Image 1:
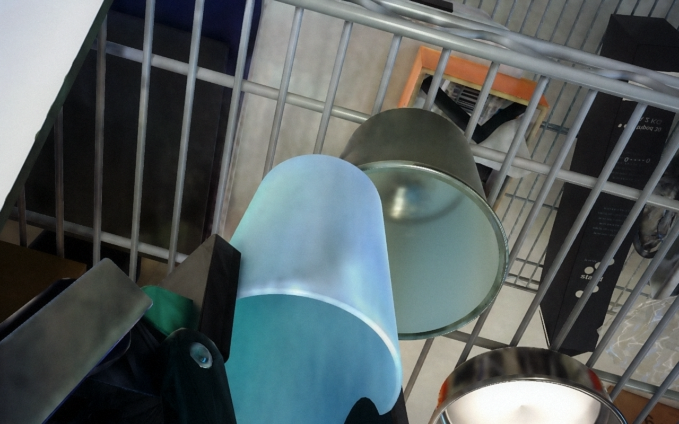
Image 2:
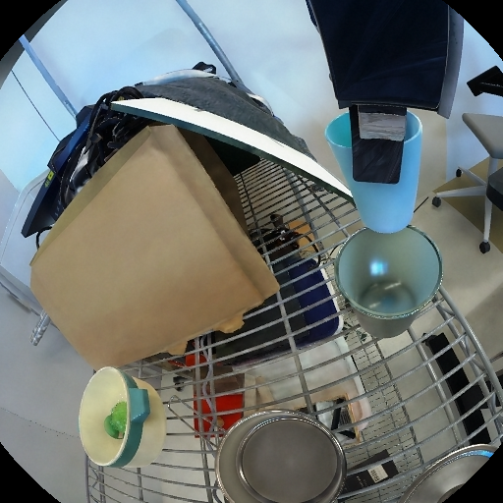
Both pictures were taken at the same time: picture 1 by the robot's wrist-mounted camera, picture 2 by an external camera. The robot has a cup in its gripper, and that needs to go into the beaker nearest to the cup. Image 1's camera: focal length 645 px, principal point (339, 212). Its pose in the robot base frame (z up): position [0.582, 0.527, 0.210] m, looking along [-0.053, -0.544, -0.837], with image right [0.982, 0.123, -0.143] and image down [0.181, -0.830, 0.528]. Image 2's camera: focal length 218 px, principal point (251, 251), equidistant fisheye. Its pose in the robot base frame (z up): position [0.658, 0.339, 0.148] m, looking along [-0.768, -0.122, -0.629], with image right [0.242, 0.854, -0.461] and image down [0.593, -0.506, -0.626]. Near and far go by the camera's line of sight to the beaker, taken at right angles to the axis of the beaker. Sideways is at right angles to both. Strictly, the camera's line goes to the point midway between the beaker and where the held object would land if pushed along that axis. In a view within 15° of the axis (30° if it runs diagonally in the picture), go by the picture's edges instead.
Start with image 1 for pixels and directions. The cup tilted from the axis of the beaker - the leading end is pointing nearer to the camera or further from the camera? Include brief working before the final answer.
If it were straight, the cup would be seen about 33° from end-on
It's seen about 35° from end-on
Its rear end leans 35 - 33 = 2° further from the camera, so its leading end points nearer to the camera
Final answer: nearer
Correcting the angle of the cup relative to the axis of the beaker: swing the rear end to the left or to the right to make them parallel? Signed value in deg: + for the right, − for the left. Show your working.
Leading end at (319, 207)
50 mm back along its center line: (300, 321)
If it were straight, that would be at (284, 312)
The difference has a component of 16.8 px to the right
At about 4.01 px/mm, that's 16.8 / 4.01 = 4.2 mm
Its rear end leans asin(4.2 / 50) = 5° that way, so its leading end points to the left
Final answer: -5
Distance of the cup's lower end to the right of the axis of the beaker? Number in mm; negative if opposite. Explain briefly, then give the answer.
Leading end at (319, 207), beaker at (396, 260)
Gap along the axis ≈ 10.6 mm
Pushed straight in, it lands at (324, 190)
Its miss has a component of 85.0 px to the left
Scale that way ≈ 2.99 px/mm
Offset = 85.0 / 2.99 = 28.4 mm
Final answer: -28.4
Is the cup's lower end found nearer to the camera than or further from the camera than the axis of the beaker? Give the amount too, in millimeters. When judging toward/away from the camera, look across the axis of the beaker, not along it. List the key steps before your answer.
Image 1: leading end at (319, 207), beaker at (396, 260)
Image 2: leading end at (386, 211), beaker at (389, 262)
Let g be the gap along the axis, d the offset away from image 1's camera, and s the offset to the right in image 1
s ≈ -28.4 mm
In image 1 it looks -13.4 mm out along the axis: 0.59 g + 0.8 d + 0.09 s = -13.4
In image 2 it looks 35.1 mm out along the axis: 0.59 g - 0.51 d - 0.63 s = 35.1
Solving: g = 10.7 mm, d = -21.4 mm
Final answer: 21.4 mm nearer
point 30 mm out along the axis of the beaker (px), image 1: (390, 318)
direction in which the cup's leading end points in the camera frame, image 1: [0.07, -0.58, 0.81]
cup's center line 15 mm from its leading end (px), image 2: (385, 196)
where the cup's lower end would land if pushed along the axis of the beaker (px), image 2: (387, 222)
